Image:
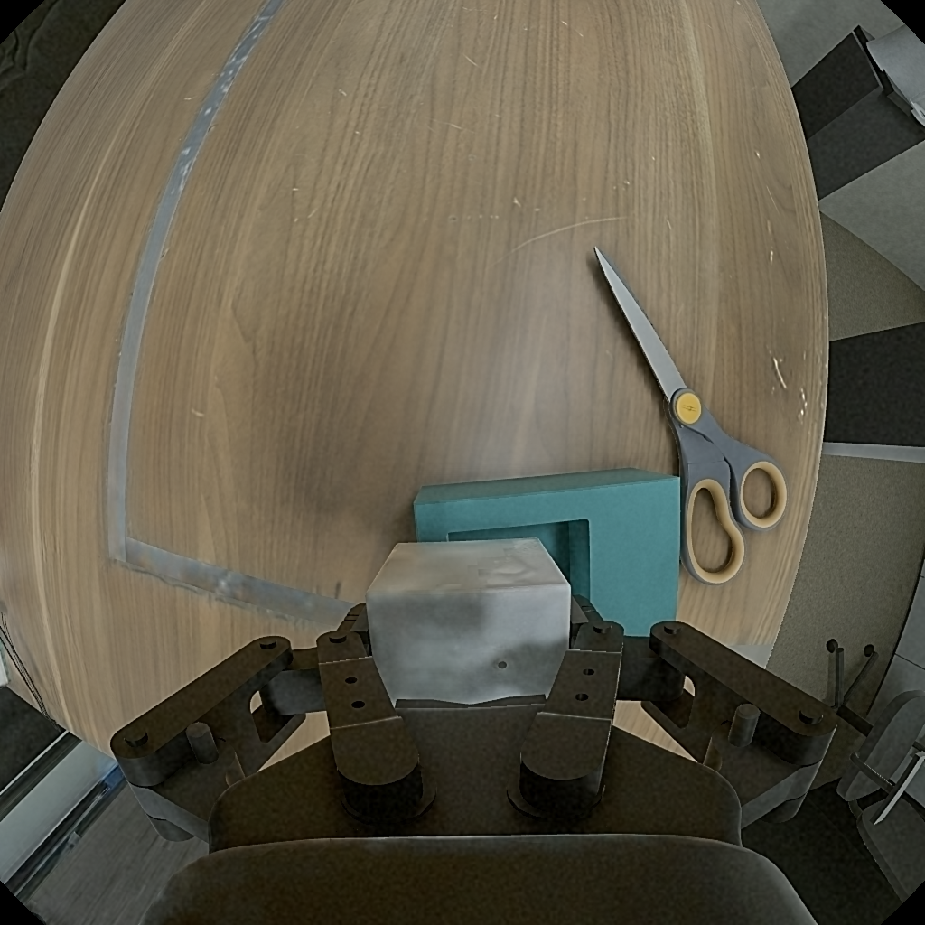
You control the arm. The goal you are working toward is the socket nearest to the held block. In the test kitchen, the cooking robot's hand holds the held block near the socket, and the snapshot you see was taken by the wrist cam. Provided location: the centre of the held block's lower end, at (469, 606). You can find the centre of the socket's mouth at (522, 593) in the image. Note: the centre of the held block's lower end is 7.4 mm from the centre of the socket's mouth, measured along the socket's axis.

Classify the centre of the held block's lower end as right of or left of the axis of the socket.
Left
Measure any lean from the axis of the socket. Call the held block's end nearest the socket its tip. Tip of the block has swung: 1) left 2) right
2
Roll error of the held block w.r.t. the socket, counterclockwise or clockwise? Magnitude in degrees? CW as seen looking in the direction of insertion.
2 degrees clockwise
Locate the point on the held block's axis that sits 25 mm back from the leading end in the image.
(470, 634)
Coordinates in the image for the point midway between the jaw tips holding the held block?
(470, 616)
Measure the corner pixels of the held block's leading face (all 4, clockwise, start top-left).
(395, 542), (538, 536), (537, 661), (406, 665)
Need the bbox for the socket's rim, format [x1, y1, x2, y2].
[446, 518, 589, 661]
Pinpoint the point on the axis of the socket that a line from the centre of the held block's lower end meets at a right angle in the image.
(526, 600)
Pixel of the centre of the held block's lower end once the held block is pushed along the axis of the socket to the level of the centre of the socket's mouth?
(469, 599)
